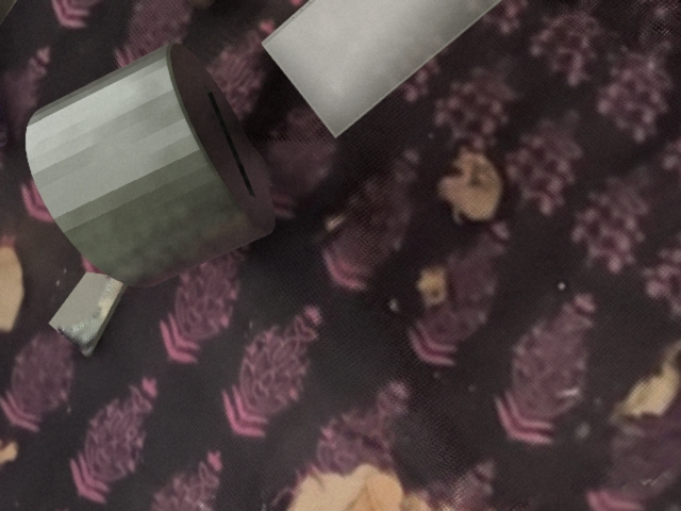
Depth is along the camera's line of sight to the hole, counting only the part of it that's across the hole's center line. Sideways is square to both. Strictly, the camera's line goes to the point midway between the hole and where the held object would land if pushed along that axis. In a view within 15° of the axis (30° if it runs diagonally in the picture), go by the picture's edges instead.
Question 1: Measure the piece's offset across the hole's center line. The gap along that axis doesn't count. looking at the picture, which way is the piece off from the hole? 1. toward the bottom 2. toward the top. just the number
2
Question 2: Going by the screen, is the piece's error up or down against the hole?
The error is up on the screen.
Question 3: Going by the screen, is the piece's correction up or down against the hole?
The correction is down on the screen.
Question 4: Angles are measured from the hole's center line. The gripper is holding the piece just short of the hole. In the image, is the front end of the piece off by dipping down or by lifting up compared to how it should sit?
down
